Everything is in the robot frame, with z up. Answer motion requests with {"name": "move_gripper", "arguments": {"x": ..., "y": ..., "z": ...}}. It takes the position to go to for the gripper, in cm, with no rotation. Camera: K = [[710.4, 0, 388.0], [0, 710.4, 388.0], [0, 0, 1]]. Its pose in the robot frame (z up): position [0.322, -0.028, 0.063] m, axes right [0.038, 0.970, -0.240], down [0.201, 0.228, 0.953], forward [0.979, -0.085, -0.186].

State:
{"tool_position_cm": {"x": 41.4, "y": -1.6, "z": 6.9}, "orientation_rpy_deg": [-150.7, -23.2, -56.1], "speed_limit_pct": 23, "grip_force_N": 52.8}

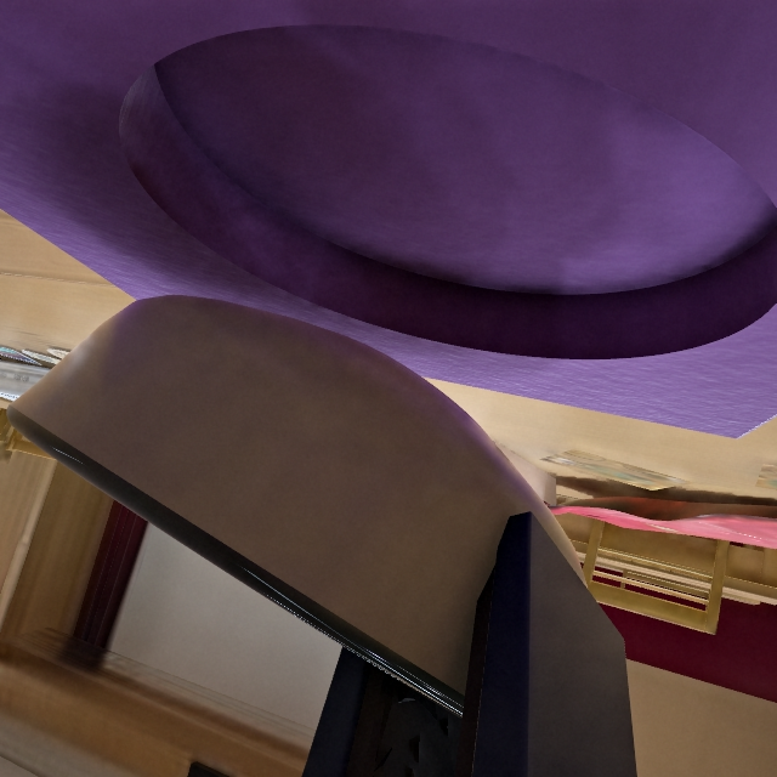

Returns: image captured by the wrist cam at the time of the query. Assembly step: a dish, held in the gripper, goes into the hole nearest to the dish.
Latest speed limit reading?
23%
